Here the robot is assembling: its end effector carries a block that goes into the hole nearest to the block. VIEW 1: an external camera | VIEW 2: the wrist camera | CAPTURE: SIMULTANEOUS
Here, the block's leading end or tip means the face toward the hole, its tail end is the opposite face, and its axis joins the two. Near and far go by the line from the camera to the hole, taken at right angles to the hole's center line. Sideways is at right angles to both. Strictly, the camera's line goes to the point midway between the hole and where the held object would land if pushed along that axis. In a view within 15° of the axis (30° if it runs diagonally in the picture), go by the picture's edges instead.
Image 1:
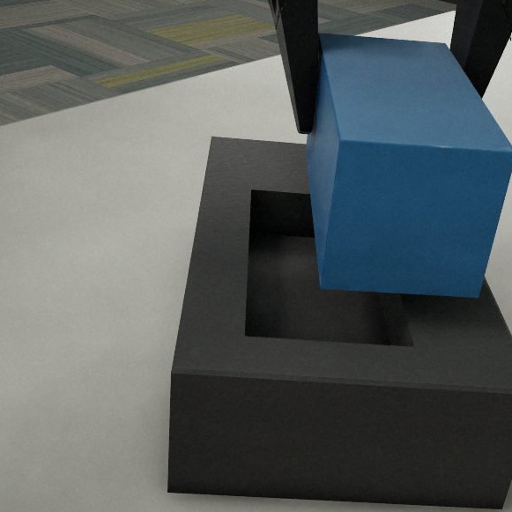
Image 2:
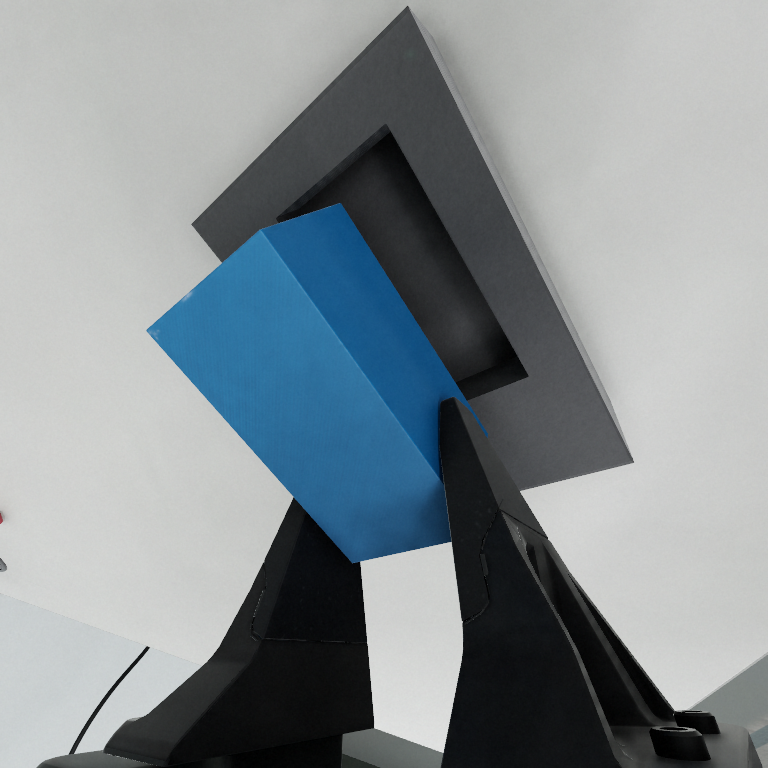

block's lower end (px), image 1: (379, 214)
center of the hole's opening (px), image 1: (320, 256)
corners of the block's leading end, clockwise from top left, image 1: (305, 151), (423, 159), (478, 298), (320, 289)
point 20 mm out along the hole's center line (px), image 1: (328, 193)
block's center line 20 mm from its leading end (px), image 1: (390, 151)
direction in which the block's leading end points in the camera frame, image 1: [-0.09, 0.85, 0.52]
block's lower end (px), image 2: (368, 358)
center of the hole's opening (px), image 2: (405, 299)
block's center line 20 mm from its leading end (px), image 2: (346, 391)
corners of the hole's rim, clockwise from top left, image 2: (275, 218), (386, 122), (529, 376), (419, 419)
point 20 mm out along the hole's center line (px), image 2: (390, 326)
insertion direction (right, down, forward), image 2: [0.25, -0.53, 0.81]
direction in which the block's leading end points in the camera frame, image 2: [0.26, -0.50, 0.83]
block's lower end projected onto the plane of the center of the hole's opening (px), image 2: (377, 342)
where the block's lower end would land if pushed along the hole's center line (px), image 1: (373, 247)

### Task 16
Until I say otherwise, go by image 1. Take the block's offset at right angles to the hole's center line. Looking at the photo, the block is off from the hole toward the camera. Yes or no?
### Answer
No

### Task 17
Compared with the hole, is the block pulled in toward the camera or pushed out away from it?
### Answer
Pushed out

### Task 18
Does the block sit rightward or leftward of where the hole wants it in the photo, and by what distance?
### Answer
Rightward, 15.1 mm

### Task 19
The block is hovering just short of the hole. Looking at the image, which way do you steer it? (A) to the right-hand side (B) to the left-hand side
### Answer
B

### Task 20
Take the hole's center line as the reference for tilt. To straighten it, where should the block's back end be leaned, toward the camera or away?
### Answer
It should be leaned away from the camera.

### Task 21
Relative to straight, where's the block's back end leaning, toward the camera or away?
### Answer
It's leaning toward the camera.

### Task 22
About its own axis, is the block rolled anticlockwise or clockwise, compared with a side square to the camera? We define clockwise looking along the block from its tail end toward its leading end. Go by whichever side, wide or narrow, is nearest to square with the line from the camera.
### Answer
anticlockwise

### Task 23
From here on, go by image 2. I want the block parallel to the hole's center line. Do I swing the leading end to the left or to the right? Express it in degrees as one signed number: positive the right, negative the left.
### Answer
-1.7

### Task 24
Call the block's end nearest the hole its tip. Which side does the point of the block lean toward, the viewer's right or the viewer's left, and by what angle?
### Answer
The viewer's right, 1.7°
